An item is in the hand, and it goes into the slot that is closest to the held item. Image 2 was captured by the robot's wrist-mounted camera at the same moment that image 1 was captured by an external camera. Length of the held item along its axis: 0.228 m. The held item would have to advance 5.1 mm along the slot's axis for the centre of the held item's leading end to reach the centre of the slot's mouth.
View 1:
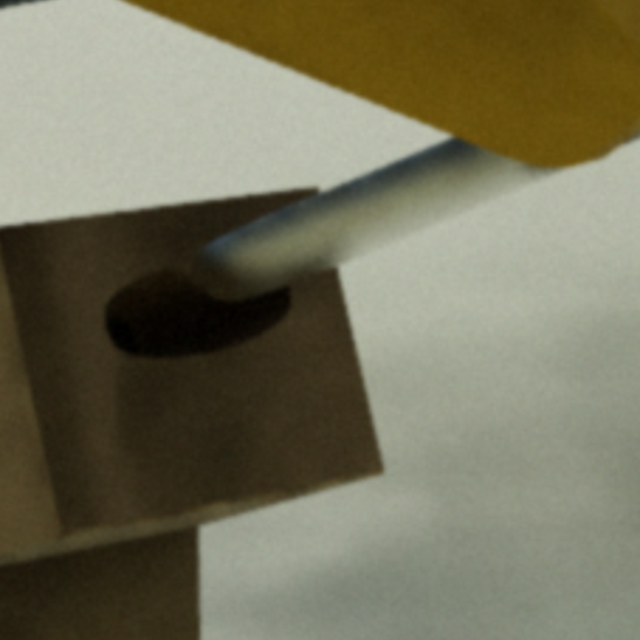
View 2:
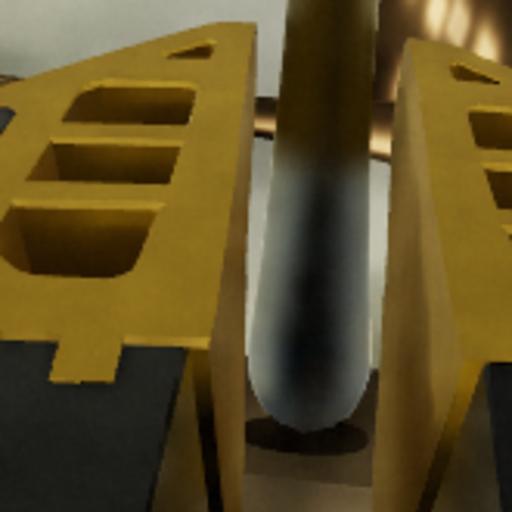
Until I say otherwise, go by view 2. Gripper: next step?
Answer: Swing the item's rear end 2° further from the camera, pivoting on its leading end. Move the item 2 mm further from the camera. Then slide it straight in.
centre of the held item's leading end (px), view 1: (229, 272)
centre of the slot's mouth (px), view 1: (199, 307)
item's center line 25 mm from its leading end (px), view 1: (420, 190)
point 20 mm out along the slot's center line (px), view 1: (349, 254)
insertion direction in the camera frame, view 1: [-0.62, 0.24, 0.74]
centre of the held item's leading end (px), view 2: (305, 421)
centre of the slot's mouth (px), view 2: (304, 435)
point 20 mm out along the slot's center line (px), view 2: (310, 339)
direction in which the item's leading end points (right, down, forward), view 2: [-0.12, 0.71, 0.70]
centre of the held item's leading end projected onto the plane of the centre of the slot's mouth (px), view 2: (303, 444)
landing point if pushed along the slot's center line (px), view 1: (193, 286)
